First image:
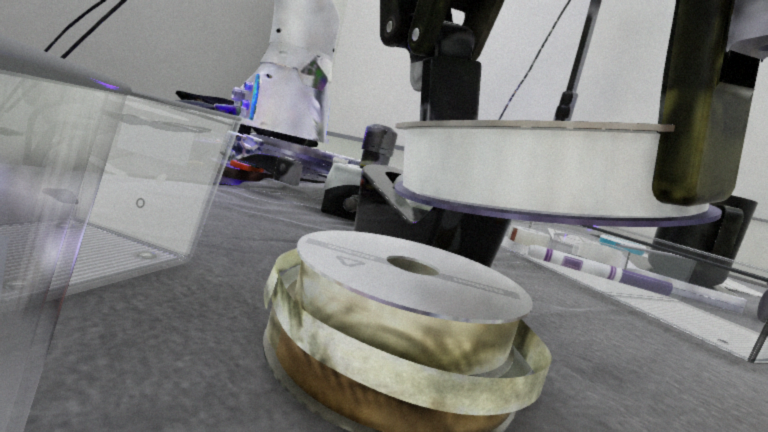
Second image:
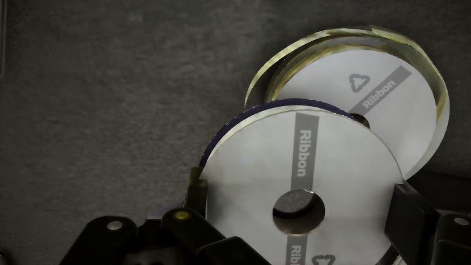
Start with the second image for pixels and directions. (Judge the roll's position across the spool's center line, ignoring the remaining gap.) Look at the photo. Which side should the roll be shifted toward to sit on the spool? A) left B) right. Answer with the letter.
B

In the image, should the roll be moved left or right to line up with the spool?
Right

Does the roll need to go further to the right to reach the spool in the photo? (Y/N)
Y

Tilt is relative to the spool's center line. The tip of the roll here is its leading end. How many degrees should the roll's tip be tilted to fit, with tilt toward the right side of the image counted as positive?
7°

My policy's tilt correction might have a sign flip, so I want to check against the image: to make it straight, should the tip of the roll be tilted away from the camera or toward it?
The tip should be tilted toward the camera.

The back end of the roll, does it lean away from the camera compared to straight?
No
